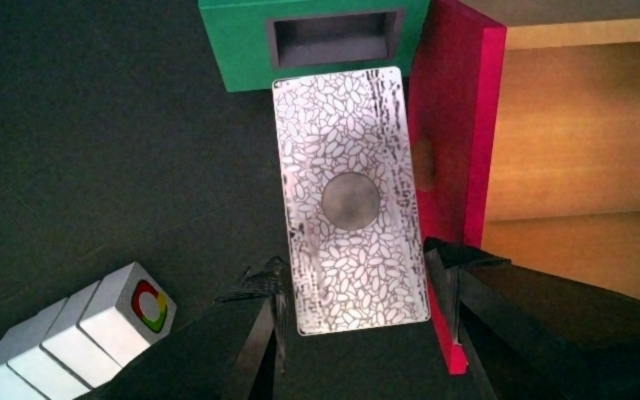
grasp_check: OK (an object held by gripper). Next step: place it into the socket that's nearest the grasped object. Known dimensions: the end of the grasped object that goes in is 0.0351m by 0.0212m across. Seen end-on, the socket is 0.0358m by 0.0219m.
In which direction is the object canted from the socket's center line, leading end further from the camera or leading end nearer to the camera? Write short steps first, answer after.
If it were straight, the object would be seen about 57° from end-on
It's seen about 78° from end-on
Its tail end leans 78 - 57 = 21° further from the camera, so its leading end points nearer to the camera
Answer: nearer

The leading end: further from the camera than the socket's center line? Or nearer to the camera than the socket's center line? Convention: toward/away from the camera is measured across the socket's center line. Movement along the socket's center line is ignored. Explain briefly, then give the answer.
Leading end at (333, 80), socket at (334, 40)
Gap along the axis ≈ 16.5 mm
Pushed straight in, it lands at (328, 33)
Its miss has a component of 8.1 px nearer to the camera
Scale that way ≈ 2.11 px/mm
Offset = 8.1 / 2.11 = 3.8 mm
Answer: nearer

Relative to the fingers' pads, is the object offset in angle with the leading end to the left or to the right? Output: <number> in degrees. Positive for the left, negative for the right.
0

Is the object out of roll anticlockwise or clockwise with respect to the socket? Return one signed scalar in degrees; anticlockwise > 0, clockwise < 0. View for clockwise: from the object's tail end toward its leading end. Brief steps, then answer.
Across its leading end, its midline runs from (274, 87) to (393, 73)
Matched to the socket, that would run from (274, 87) to (393, 74)
So it's rolled about 1° anticlockwise
Answer: 1

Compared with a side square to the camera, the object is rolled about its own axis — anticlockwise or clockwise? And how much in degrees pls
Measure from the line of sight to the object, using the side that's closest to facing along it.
clockwise, 4 degrees

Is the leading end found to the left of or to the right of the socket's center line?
left

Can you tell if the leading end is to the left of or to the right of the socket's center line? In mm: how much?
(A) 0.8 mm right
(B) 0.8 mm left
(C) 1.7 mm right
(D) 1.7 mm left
D

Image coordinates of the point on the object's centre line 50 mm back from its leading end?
(353, 252)

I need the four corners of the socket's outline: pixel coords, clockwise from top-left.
(273, 21), (397, 11), (388, 57), (279, 66)

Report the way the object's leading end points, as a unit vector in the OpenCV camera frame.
[-0.12, -0.99, -0.02]

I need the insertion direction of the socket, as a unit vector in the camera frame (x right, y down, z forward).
[-0.10, -0.94, 0.34]

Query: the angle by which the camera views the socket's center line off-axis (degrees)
53 degrees

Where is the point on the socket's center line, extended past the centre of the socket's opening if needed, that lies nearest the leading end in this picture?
(340, 86)
